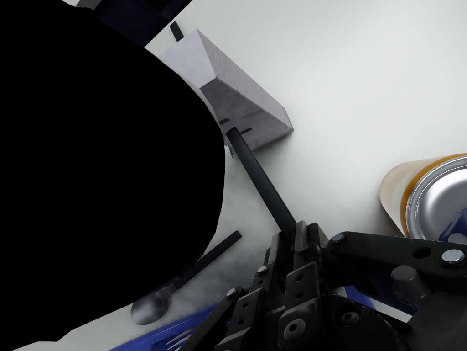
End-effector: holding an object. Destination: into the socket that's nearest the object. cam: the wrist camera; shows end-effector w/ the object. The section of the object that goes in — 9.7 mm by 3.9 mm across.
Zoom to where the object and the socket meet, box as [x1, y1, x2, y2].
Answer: [180, 100, 280, 200]
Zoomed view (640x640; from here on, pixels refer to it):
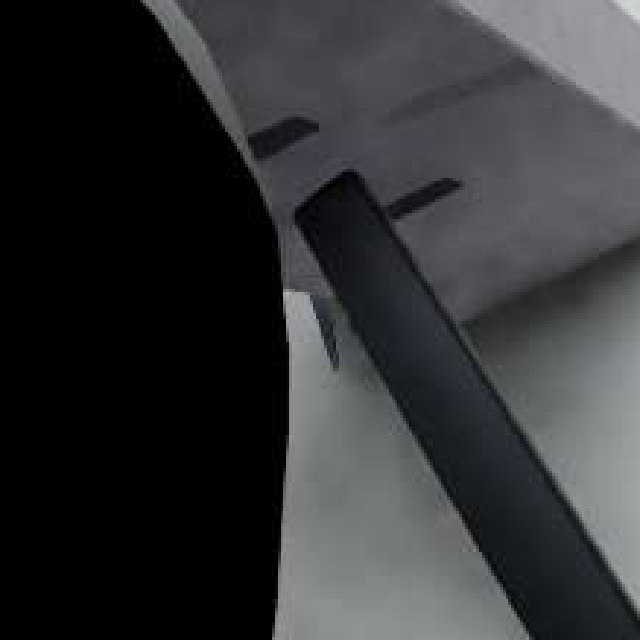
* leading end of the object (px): x=322, y=188
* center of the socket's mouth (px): x=252, y=150
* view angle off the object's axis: 72°
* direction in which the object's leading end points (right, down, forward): [-0.49, -0.85, 0.17]
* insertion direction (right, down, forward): [-0.36, -0.92, 0.14]
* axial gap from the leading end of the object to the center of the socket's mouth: 5 mm
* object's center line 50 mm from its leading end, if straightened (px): x=497, y=625
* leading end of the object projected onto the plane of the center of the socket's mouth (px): x=303, y=142
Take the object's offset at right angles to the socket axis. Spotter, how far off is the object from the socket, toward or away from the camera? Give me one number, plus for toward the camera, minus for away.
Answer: -4 mm
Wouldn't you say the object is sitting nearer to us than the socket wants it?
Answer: No
